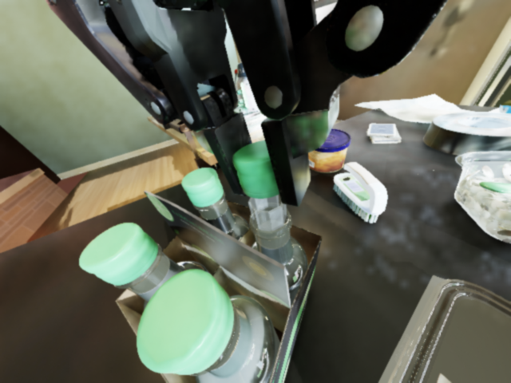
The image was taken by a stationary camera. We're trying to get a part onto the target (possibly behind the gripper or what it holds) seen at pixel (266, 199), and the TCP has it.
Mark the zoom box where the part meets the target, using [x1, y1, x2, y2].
[220, 130, 340, 250]
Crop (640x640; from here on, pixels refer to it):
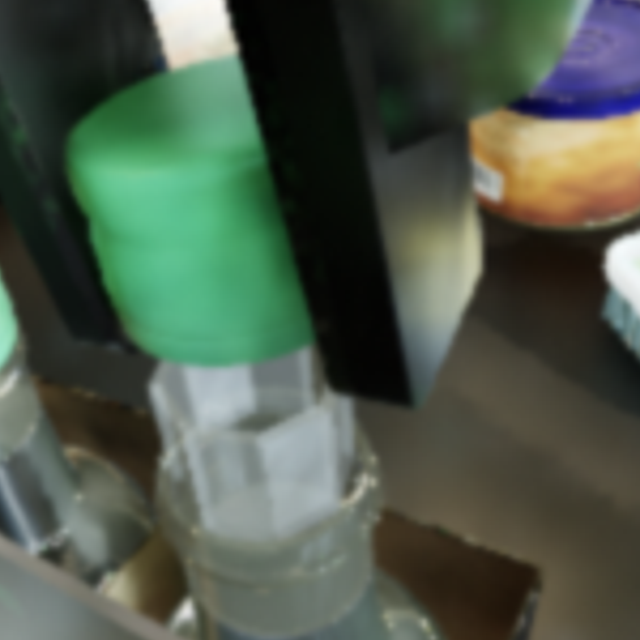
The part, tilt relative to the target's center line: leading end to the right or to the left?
right
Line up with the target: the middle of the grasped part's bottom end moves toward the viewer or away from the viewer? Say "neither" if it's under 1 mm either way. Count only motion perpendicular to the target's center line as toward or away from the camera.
toward
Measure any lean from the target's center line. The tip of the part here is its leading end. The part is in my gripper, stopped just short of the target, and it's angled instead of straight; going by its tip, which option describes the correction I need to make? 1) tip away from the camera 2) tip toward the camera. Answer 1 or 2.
1
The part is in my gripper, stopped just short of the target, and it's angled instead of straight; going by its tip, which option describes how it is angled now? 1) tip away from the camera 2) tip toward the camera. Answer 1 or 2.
2
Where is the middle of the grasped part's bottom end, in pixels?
(247, 285)
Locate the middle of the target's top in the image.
(247, 370)
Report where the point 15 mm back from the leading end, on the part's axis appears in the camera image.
(212, 142)
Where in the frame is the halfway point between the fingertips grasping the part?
(272, 311)
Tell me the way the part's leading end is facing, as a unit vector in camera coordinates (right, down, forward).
[0.24, 0.79, 0.56]
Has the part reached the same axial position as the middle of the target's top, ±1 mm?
no
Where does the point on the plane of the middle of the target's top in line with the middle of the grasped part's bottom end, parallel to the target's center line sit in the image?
(257, 353)
